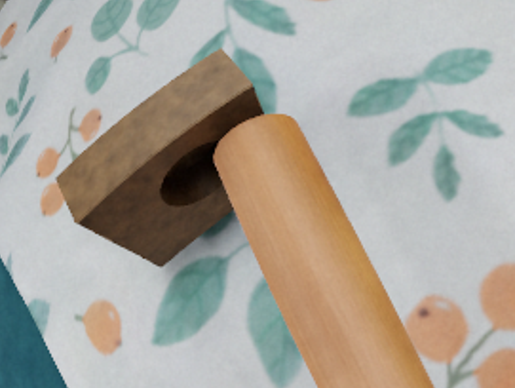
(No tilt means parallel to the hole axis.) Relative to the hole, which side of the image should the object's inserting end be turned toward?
Left
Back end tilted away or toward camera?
away
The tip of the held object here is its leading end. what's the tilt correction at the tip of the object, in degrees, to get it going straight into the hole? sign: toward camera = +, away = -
-2°
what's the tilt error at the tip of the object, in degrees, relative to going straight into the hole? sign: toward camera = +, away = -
+2°
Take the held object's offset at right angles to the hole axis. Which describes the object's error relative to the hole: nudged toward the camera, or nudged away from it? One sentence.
It's nudged toward the camera.
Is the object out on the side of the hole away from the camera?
No
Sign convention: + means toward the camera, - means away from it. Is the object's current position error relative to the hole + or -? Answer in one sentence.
The error is +.
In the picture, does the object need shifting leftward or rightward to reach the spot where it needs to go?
It needs shifting leftward.
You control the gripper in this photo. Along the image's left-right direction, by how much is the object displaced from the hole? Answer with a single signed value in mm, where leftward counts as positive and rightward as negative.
-18.8 mm
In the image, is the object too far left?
No
